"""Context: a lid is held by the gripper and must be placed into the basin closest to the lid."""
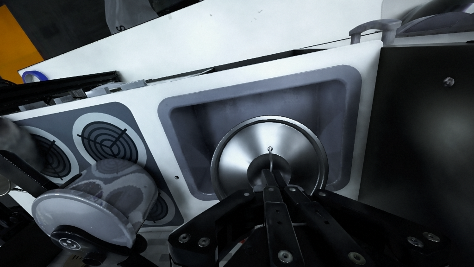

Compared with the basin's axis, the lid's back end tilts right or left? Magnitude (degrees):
5.2 deg right
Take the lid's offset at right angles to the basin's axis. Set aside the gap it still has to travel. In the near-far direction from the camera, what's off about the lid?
It's too near the camera.
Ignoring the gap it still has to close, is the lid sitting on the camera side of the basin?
Yes
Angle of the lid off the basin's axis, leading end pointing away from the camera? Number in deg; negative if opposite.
15.1
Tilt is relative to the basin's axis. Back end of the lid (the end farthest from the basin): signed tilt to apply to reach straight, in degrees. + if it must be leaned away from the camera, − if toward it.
15.1°
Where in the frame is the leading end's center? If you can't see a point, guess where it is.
(267, 170)
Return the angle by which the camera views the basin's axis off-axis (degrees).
31.4
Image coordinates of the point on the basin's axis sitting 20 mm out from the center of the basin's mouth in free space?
(257, 157)
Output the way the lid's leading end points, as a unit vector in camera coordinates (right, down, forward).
[0.03, -0.18, 0.98]
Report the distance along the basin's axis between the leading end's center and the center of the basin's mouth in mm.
Unclear at this size: roughly 50 to 75 mm. A closer look would settle it.
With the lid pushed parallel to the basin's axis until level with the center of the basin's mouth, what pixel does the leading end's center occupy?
(264, 142)
